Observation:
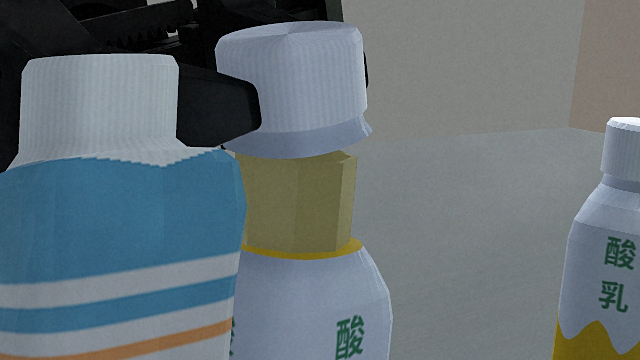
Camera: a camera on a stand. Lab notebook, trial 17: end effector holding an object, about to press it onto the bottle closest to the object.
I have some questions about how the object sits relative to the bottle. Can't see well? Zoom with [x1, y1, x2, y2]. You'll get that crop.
[200, 0, 450, 250]
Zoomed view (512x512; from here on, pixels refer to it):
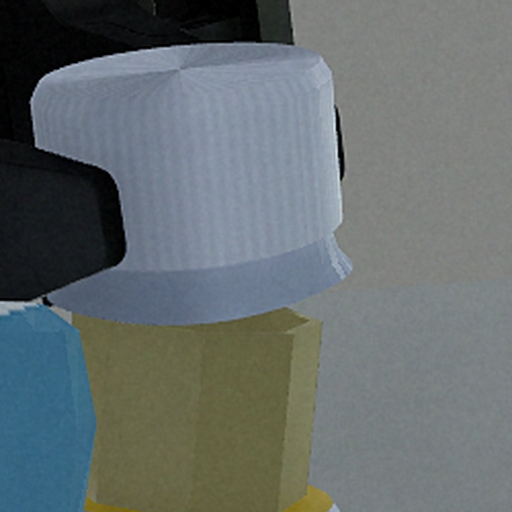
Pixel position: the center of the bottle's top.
(198, 312)
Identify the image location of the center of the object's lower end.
(199, 278)
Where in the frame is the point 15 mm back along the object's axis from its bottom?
(188, 161)
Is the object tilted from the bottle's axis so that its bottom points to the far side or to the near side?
Far side
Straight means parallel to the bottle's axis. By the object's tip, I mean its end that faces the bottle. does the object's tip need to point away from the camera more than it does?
no
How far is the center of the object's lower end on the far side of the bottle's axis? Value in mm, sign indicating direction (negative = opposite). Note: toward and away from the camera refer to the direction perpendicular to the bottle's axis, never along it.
-0.3
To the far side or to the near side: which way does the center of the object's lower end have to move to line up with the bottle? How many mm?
0.3 mm to the far side
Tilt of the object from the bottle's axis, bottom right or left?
Right
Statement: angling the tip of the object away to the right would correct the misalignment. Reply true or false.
false
